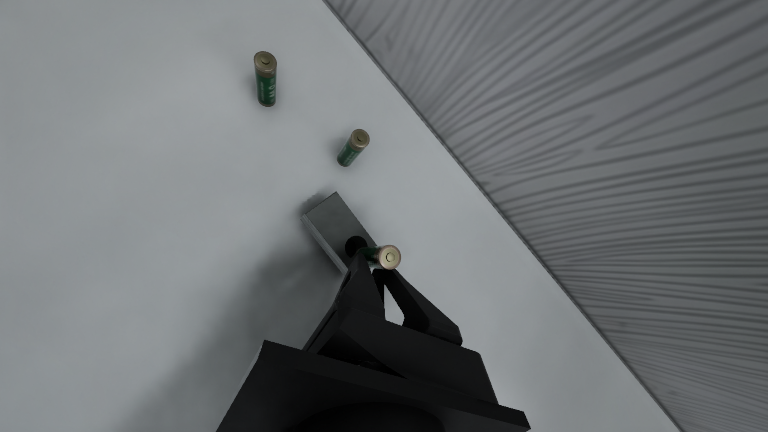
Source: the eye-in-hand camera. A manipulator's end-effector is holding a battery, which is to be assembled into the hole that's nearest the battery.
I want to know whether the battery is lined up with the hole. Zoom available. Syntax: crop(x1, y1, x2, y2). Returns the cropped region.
crop(300, 210, 400, 310)
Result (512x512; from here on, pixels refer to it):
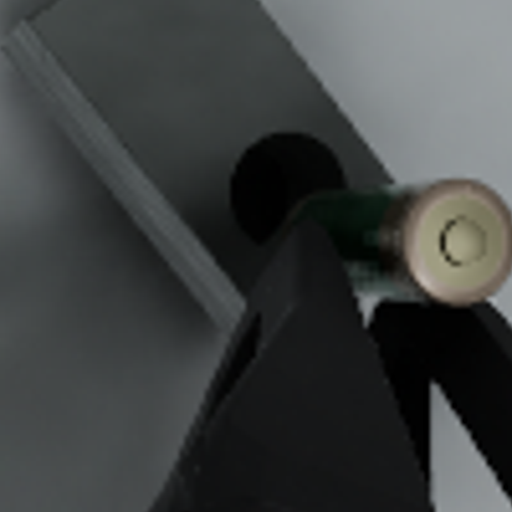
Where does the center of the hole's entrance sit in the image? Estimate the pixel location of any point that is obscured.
(289, 191)
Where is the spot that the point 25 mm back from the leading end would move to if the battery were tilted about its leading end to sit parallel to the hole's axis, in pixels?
(387, 242)
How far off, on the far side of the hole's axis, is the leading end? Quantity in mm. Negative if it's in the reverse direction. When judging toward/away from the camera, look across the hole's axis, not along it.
5.2
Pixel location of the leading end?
(327, 240)
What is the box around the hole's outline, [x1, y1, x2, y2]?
[230, 131, 346, 252]
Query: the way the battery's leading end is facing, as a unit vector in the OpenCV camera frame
[-0.37, 0.13, 0.92]
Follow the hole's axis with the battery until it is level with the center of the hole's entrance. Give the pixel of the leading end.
(325, 240)
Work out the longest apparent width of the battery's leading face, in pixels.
101
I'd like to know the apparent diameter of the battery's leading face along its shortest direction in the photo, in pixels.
94
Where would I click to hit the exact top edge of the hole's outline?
(288, 131)
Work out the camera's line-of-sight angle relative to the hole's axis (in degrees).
16.0
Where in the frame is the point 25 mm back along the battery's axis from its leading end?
(387, 241)
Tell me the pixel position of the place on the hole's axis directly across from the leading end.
(291, 191)
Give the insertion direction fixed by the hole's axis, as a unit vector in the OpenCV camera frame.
[-0.37, 0.13, 0.92]
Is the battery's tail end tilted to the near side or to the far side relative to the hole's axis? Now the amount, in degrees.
0.2° to the far side
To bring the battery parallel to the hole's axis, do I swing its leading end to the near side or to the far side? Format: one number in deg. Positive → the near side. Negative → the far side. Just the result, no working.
-0.2
